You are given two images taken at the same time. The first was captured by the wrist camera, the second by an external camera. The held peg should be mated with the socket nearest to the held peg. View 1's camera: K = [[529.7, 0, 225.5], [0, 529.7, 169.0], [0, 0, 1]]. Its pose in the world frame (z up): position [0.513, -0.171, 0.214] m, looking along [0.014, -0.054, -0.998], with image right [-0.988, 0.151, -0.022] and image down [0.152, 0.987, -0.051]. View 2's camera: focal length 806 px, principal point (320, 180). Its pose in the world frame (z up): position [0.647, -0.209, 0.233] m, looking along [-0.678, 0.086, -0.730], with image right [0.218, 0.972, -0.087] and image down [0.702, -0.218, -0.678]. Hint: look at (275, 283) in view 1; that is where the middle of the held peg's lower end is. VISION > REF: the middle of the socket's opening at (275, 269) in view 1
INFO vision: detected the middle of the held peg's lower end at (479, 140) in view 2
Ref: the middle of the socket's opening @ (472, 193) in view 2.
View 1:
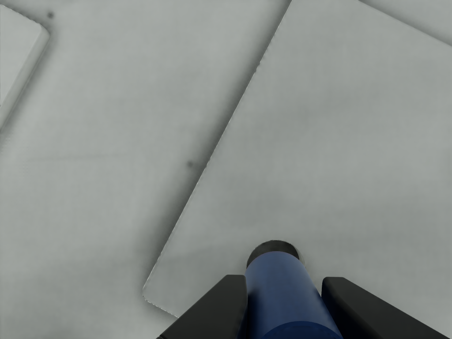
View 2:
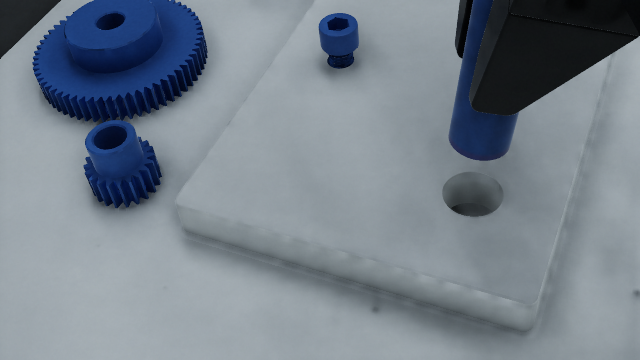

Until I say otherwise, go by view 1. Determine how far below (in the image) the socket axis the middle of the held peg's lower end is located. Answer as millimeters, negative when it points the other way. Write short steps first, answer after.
Leading end at (275, 283), socket at (275, 269)
Gap along the axis ≈ 22.3 mm
Pushed straight in, it lands at (270, 270)
Its miss has a component of 0.6 px toward the bottom of the picture
Scale that way ≈ 3.54 px/mm
Offset = 0.6 / 3.54 = 0.2 mm
Final answer: +0.2
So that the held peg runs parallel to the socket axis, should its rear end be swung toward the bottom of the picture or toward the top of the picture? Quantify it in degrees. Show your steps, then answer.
Leading end at (275, 283)
30 mm back along its center line: (290, 327)
If it were straight, that would be at (287, 309)
The difference has a component of 17.8 px toward the bottom of the picture
At about 5.43 px/mm, that's 17.8 / 5.43 = 3.3 mm
Its rear end leans asin(3.3 / 30) = 6° that way, so its leading end points toward the top of the picture
Final answer: Up, 6 deg
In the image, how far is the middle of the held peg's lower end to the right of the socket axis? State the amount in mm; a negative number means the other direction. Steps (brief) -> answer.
Leading end at (275, 283), socket at (275, 269)
Gap along the axis ≈ 22.3 mm
Pushed straight in, it lands at (270, 270)
Its miss has a component of 5.7 px to the left
Scale that way ≈ 3.52 px/mm
Offset = 5.7 / 3.52 = 1.6 mm
Final answer: -1.6
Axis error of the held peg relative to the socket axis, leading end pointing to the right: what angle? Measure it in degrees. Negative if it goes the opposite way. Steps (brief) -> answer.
Leading end at (275, 283)
30 mm back along its center line: (290, 327)
If it were straight, that would be at (287, 309)
The difference has a component of 2.6 px to the right
At about 5.38 px/mm, that's 2.6 / 5.38 = 0.5 mm
Its rear end leans asin(0.5 / 30) = 1° that way, so its leading end points to the left
Final answer: -1
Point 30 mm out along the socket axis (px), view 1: (285, 288)
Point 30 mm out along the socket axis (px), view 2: (478, 114)
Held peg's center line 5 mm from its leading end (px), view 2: (482, 126)
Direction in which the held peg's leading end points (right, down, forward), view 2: [-0.02, 0.70, 0.72]
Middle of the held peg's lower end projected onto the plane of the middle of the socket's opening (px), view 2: (474, 197)
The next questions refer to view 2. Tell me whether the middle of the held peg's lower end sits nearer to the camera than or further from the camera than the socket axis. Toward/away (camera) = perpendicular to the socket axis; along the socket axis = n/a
Nearer
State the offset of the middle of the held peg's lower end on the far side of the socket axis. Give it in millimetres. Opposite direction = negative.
-1.5
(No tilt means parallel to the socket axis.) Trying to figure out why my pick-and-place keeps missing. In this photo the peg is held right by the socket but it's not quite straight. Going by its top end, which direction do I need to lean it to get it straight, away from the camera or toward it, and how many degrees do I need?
Toward the camera, 2°
